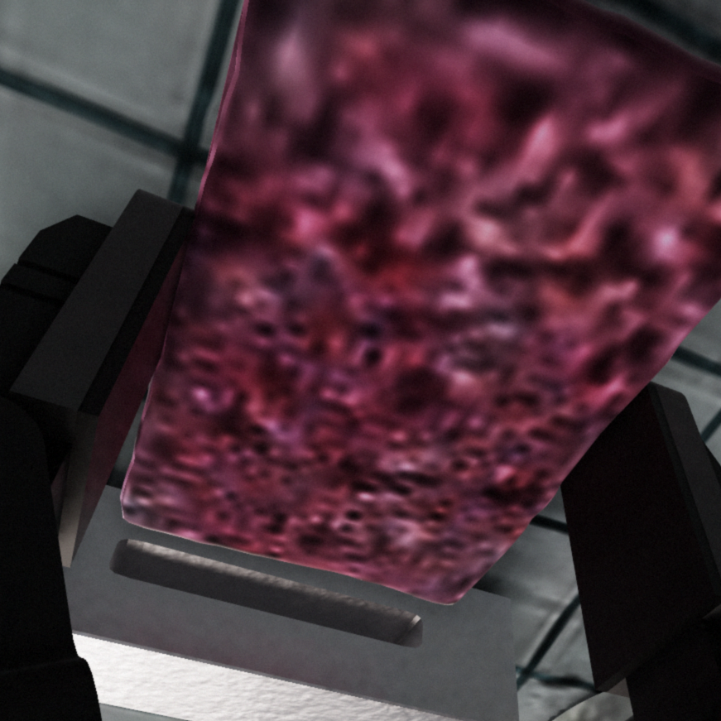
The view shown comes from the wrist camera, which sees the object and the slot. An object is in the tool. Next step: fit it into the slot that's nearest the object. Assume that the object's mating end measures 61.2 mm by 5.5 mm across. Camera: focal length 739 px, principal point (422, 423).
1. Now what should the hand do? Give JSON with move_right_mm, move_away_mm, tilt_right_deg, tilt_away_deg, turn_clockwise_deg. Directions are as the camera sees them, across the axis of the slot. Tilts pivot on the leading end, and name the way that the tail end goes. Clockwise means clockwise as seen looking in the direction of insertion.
{"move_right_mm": -0.1, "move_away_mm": 6.6, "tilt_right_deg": 1, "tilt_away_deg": -2, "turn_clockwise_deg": 0}
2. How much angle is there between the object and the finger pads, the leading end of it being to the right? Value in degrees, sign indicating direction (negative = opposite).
-1
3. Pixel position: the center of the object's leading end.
(298, 559)
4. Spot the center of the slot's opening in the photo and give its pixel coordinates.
(277, 595)
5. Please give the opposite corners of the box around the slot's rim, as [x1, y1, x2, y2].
[109, 539, 422, 646]
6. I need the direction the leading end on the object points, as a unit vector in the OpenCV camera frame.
[-0.41, 0.66, 0.62]
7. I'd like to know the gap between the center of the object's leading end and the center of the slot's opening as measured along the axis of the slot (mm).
22.8
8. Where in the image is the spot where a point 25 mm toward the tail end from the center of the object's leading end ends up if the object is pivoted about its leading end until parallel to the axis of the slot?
(350, 474)
